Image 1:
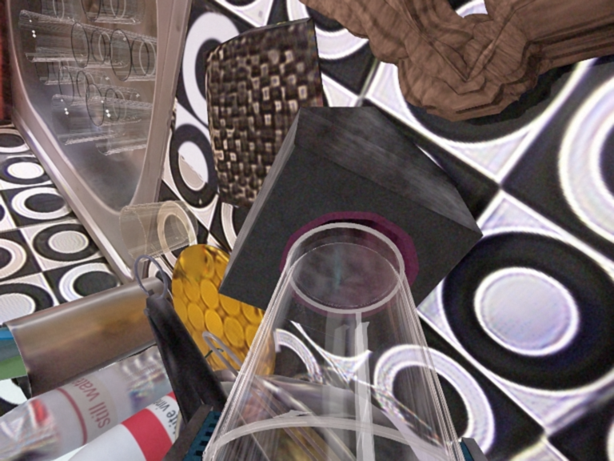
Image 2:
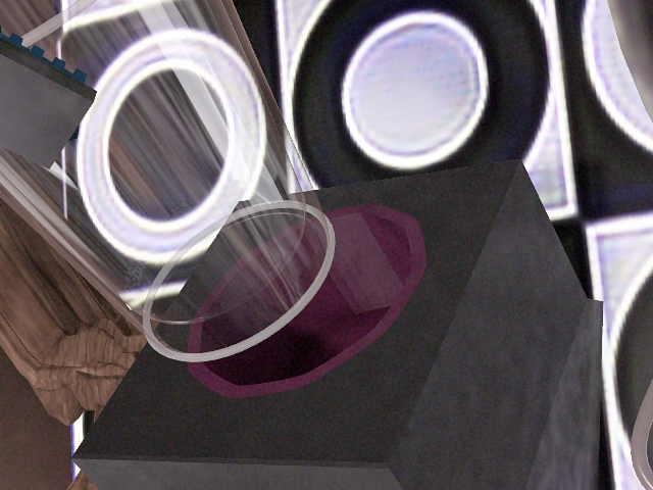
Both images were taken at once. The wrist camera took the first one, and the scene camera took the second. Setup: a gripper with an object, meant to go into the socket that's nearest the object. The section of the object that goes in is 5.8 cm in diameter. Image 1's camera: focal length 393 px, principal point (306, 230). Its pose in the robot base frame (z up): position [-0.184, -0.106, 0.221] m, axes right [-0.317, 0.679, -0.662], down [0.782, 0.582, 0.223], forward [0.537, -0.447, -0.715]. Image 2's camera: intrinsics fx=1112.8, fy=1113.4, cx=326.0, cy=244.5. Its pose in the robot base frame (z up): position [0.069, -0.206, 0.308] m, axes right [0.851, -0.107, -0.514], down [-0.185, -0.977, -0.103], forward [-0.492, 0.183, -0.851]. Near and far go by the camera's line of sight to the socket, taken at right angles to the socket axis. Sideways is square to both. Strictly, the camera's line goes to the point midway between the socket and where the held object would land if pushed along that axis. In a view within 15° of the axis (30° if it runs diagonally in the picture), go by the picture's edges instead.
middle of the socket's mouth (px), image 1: (348, 269)
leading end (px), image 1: (344, 270)
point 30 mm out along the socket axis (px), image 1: (352, 315)
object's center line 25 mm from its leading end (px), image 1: (341, 312)
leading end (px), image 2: (238, 279)
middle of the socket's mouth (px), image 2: (302, 294)
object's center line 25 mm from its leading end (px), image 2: (186, 204)
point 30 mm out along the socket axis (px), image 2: (242, 203)
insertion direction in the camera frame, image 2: [0.45, 0.73, 0.51]
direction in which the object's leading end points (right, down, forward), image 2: [0.43, 0.70, 0.58]
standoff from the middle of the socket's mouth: 13.2 mm
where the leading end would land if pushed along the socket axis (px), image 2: (265, 318)
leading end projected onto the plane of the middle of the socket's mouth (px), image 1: (343, 252)
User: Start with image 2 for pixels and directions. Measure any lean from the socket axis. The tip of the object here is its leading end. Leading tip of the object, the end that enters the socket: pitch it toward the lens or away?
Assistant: Toward the lens
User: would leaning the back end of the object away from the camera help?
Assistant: yes
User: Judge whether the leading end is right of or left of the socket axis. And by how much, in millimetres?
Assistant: 10.9 mm left
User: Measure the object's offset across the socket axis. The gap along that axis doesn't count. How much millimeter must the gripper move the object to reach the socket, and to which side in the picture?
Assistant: 10.9 mm to the right
